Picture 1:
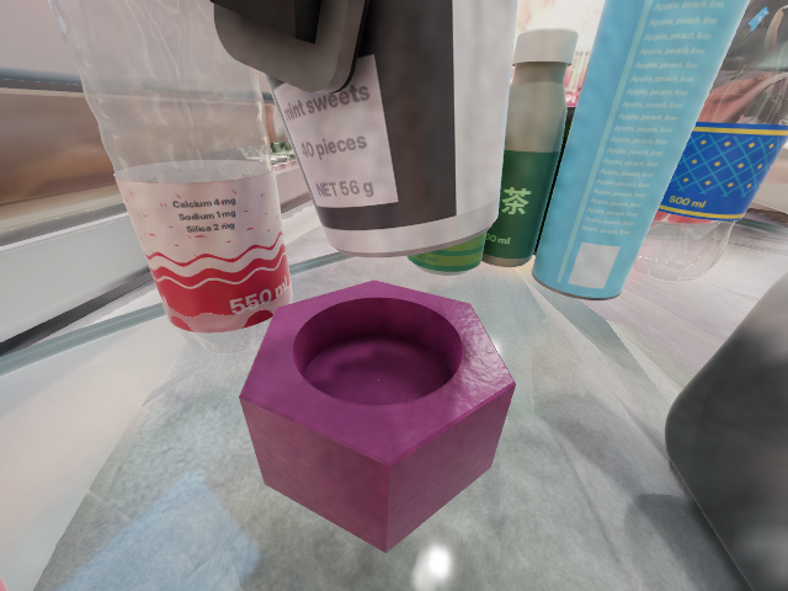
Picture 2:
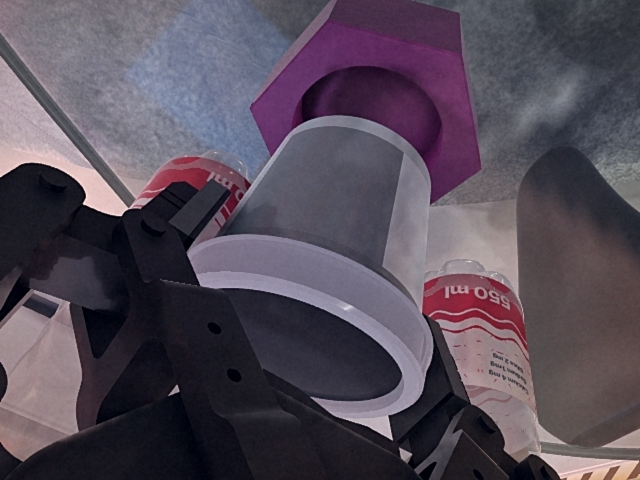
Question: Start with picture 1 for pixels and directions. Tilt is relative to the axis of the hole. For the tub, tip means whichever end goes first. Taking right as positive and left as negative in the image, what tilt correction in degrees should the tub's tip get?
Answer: -11°

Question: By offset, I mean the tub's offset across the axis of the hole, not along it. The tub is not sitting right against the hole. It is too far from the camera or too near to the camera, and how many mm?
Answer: Too far from the camera, by 2.8 mm.

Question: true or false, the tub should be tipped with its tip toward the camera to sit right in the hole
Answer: false

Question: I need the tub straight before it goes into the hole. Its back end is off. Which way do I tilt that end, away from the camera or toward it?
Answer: Toward the camera.

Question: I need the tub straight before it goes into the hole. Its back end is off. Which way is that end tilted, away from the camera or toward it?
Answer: Away from the camera.

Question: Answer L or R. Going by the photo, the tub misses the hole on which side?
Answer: R

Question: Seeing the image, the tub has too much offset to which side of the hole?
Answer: The right
